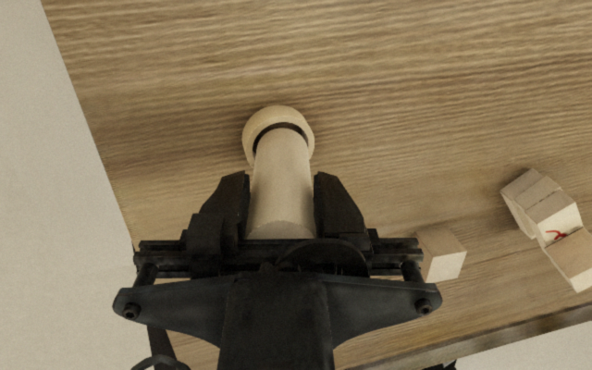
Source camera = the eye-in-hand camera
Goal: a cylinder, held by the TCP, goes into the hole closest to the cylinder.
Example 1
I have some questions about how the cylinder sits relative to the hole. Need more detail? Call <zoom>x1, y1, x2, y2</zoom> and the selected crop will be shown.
<zoom>220, 80, 400, 260</zoom>
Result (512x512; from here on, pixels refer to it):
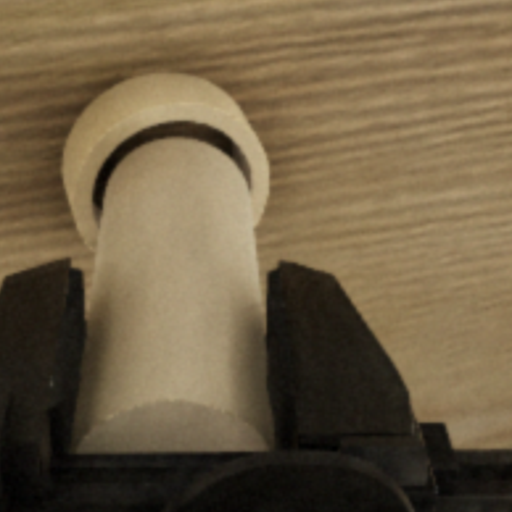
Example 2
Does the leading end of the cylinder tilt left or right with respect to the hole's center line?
Right
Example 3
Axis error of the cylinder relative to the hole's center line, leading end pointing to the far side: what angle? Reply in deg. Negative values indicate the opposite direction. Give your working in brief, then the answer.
Leading end at (177,204)
50 mm back along its center line: (175,334)
If it were straight, that would be at (244,355)
The difference has a component of 40.6 px to the near side
At about 4.66 px/mm, that's 40.6 / 4.66 = 8.7 mm
Its back end leans asin(8.7 / 50) = 10° that way, so its leading end points to the far side
Answer: +10
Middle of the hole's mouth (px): (173,194)
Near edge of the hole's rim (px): (143,129)
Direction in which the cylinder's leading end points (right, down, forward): [-0.02, -0.49, 0.87]
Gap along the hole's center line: 4.3 mm
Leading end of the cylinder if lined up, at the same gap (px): (178,205)
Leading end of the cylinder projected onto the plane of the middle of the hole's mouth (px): (172,194)
